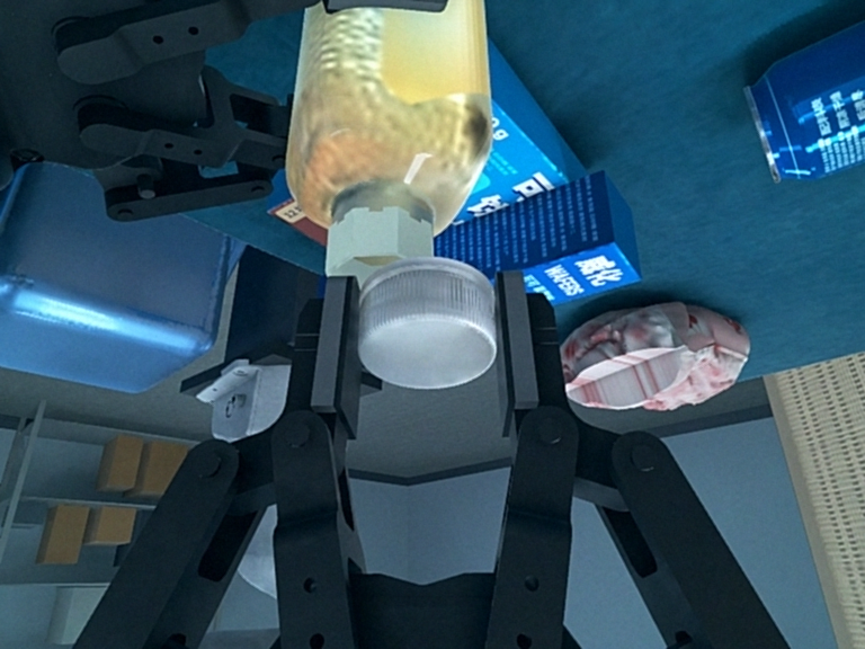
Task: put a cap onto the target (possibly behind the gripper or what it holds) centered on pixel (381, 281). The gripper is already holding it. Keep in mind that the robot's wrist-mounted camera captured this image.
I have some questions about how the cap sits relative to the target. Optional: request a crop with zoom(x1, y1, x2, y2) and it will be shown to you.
zoom(260, 160, 600, 500)
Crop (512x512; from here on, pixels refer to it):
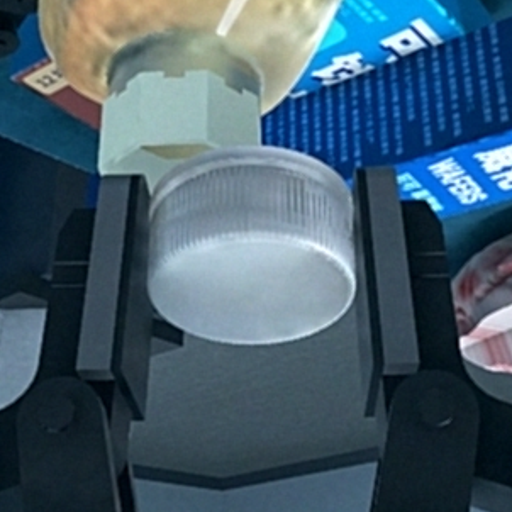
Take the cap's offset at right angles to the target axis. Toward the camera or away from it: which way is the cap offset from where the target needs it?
Toward
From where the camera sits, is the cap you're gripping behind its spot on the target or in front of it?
In front
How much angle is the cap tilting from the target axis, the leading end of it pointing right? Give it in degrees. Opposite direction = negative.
1.0
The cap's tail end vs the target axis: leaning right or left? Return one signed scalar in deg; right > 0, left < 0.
-1.0
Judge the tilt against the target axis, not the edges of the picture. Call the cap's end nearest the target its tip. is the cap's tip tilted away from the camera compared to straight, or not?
yes
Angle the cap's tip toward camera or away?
toward
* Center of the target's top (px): (183, 182)
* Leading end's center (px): (251, 212)
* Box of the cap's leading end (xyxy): [149, 143, 353, 269]
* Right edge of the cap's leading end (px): (353, 214)
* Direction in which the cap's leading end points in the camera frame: [-0.01, -0.82, 0.58]
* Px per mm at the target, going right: 5.4
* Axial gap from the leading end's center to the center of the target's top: 7.4 mm
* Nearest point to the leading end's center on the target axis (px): (182, 217)
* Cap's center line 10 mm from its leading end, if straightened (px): (252, 263)
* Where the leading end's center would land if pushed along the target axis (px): (251, 177)
